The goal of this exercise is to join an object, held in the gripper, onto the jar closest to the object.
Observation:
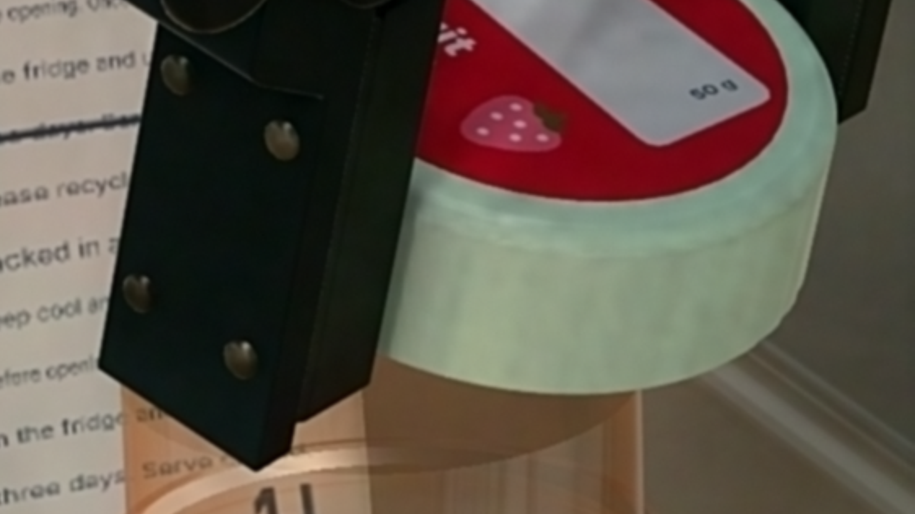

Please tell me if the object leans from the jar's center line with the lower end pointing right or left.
left
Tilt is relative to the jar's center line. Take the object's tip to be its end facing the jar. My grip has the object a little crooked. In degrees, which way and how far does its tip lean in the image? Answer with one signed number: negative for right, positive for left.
11°
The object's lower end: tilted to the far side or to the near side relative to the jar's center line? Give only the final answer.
far side
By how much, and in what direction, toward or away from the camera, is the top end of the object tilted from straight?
15° toward the camera
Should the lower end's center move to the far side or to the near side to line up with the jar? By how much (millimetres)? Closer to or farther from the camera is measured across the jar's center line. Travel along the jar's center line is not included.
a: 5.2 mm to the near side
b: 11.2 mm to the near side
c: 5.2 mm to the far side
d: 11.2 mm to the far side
b
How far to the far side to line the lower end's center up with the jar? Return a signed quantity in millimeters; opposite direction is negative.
-11.2
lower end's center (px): [507, 211]
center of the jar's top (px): [379, 371]
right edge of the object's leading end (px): [805, 247]
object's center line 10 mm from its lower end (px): [527, 123]
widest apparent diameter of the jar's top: 520 px
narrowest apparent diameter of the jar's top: 196 px
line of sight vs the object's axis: 55°
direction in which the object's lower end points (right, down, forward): [-0.13, 0.80, 0.59]
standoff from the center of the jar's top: 10.9 mm
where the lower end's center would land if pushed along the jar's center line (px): [512, 320]
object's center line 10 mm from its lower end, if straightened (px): [504, 108]
